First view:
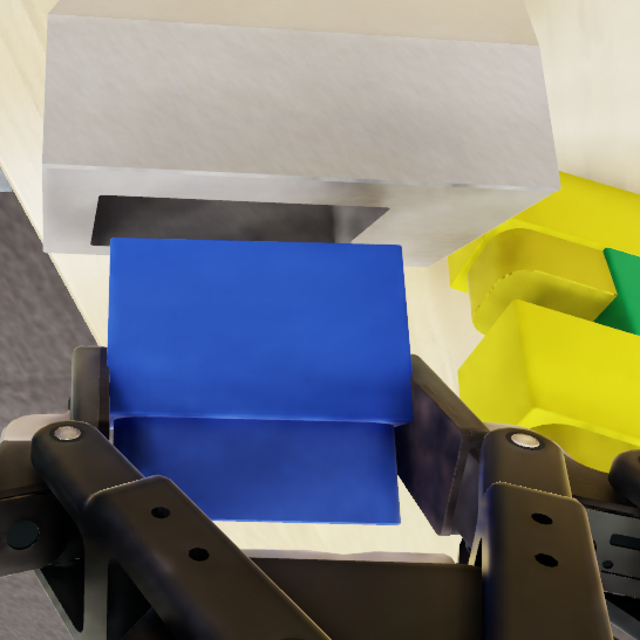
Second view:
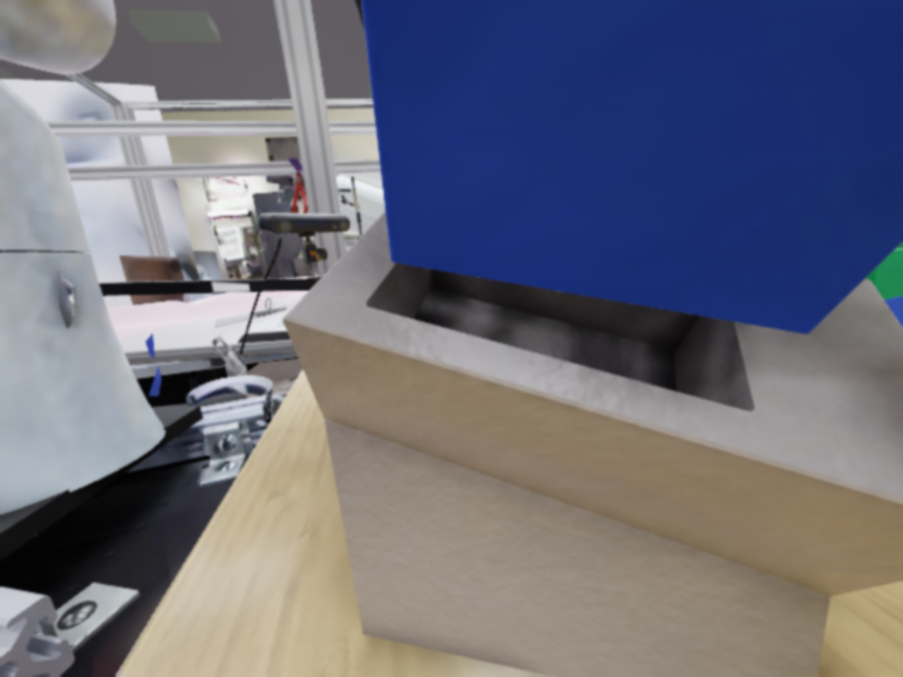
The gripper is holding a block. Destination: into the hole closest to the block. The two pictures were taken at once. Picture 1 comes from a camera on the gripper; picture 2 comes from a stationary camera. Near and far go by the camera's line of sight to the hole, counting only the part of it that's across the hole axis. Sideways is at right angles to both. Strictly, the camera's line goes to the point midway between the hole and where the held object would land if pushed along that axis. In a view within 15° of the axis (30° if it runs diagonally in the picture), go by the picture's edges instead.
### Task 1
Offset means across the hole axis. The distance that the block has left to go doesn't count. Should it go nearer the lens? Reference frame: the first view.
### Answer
No

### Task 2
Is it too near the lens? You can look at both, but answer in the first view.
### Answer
Yes

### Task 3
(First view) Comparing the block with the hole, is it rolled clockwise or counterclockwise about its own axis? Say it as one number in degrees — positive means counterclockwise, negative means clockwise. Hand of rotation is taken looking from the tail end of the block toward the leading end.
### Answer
5

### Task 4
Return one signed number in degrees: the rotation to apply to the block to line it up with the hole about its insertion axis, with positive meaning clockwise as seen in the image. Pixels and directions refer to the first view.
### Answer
5

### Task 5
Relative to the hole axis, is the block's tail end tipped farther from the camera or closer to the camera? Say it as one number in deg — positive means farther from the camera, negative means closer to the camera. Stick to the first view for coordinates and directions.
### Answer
-1
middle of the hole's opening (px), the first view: [229, 228]
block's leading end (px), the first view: [244, 263]
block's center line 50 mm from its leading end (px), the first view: [249, 481]
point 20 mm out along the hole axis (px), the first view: [232, 307]
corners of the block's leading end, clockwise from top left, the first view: [110, 237], [403, 244], [356, 286], [110, 280]
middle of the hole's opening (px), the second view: [554, 292]
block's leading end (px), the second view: [583, 242]
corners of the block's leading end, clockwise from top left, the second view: [439, 184], [748, 226], [812, 336], [388, 262]
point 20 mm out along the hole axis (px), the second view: [584, 195]
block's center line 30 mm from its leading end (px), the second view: [650, 31]
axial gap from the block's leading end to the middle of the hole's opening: 10.0 mm
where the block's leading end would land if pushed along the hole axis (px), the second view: [568, 285]
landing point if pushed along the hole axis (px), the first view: [242, 223]

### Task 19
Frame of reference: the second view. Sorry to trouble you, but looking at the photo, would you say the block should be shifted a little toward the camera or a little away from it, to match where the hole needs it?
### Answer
toward

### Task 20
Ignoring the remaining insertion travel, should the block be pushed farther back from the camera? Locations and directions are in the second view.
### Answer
No.
